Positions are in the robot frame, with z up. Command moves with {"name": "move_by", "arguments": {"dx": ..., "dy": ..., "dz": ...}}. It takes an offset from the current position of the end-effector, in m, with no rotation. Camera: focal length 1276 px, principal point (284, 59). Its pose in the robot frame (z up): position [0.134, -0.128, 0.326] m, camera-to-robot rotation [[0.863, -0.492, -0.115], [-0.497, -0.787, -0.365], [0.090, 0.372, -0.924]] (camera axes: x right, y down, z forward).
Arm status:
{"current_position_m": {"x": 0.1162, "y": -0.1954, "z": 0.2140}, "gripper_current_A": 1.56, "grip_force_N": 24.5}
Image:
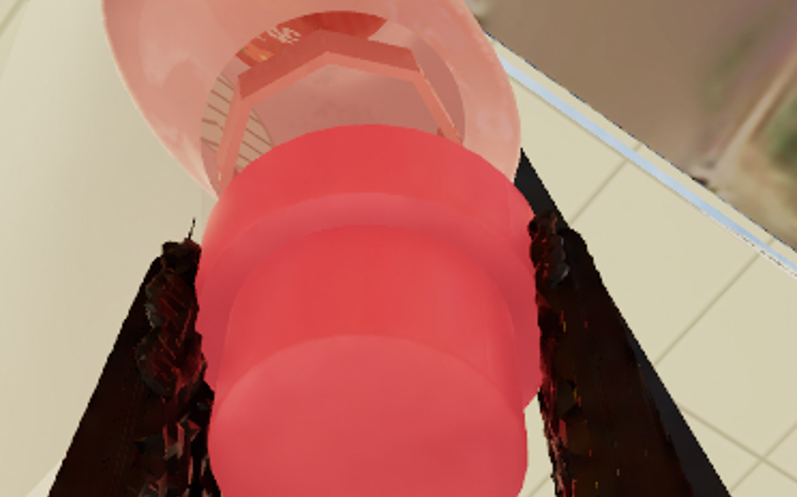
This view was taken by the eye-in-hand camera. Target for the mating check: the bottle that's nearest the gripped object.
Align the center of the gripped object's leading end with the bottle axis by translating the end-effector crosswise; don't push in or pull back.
{"name": "move_by", "arguments": {"dx": 0.0001, "dy": -0.0002, "dz": 0.0000}}
